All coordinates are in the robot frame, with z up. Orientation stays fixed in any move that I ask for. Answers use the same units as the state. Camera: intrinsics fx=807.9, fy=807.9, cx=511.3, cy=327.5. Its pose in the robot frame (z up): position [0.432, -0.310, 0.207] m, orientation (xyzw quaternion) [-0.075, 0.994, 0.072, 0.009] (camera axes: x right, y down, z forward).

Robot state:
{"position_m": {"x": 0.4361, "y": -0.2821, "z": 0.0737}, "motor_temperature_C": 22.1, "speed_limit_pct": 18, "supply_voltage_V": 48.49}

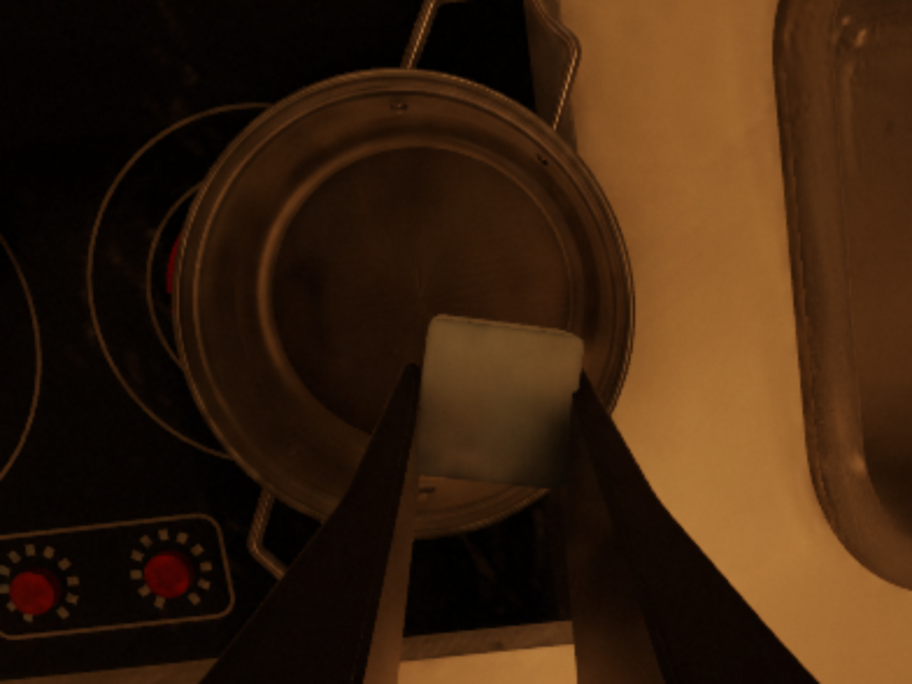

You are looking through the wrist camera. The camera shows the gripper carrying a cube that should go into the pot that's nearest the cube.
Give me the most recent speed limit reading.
18%
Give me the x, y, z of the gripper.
{"x": 0.4361, "y": -0.2821, "z": 0.0737}
